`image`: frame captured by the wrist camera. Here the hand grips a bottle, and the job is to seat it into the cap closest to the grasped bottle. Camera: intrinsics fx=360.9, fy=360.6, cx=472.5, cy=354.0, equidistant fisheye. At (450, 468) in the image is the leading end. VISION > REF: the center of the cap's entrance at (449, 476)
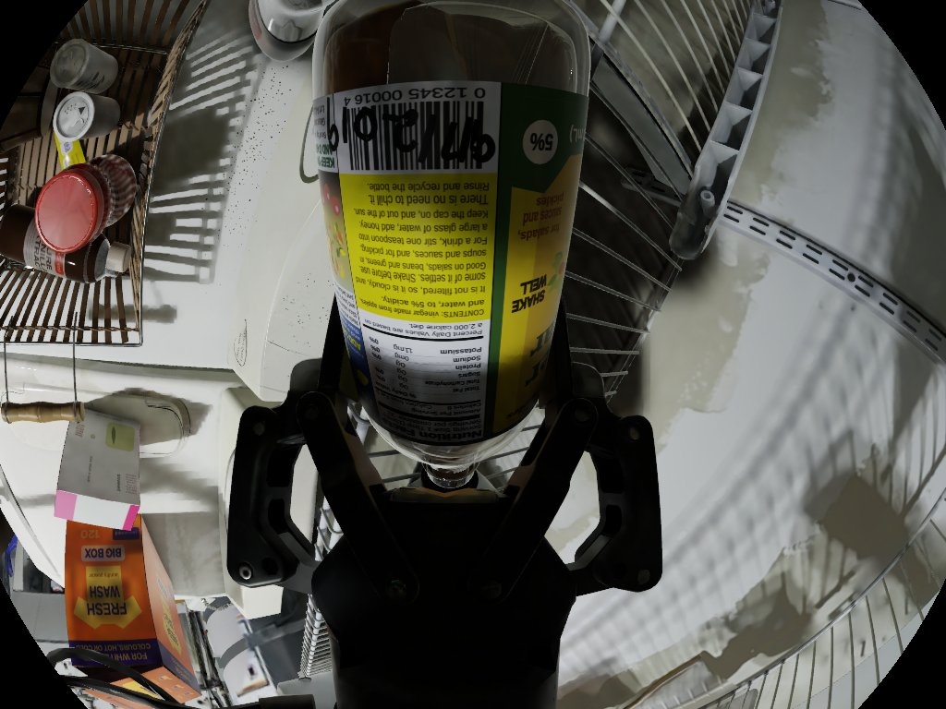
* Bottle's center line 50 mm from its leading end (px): (449, 403)
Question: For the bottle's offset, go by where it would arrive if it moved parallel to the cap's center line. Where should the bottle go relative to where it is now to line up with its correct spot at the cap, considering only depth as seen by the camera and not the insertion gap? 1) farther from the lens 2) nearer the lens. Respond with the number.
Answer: 2
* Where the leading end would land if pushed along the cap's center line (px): (449, 473)
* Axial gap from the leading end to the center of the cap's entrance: 0.41 cm
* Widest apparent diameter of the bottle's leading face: 48 px
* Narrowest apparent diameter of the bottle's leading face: 40 px
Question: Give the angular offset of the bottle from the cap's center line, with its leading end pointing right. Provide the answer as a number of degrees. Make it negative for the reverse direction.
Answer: 6
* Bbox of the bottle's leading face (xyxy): [426, 449, 474, 489]
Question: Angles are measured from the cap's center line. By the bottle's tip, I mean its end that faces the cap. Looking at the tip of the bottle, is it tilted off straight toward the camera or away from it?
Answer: Away
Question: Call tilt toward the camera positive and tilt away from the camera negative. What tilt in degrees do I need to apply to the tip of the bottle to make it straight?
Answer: +7°
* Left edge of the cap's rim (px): (423, 471)
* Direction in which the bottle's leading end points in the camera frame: [-0.04, 0.77, 0.63]
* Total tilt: 9°
